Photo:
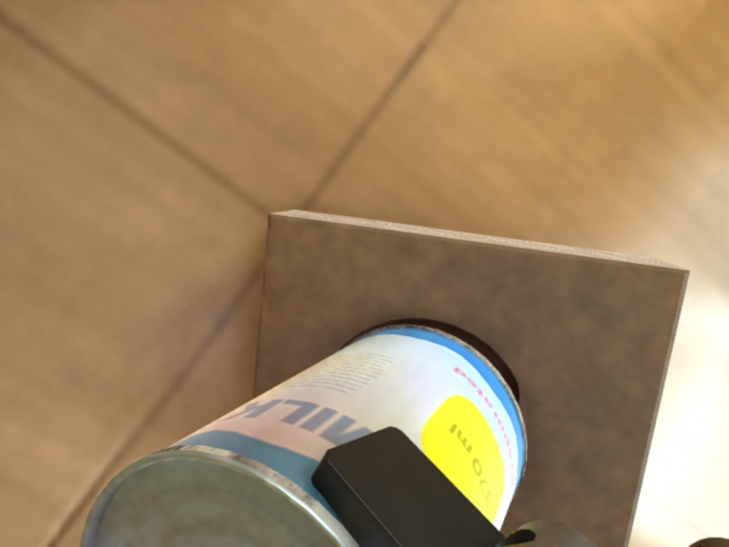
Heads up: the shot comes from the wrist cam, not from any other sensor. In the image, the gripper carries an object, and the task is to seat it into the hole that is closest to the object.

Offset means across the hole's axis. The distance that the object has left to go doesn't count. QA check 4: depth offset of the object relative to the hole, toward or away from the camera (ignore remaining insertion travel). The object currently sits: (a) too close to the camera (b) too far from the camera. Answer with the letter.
a

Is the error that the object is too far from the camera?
No

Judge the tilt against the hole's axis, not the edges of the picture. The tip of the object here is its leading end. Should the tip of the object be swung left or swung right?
It should be swung left.
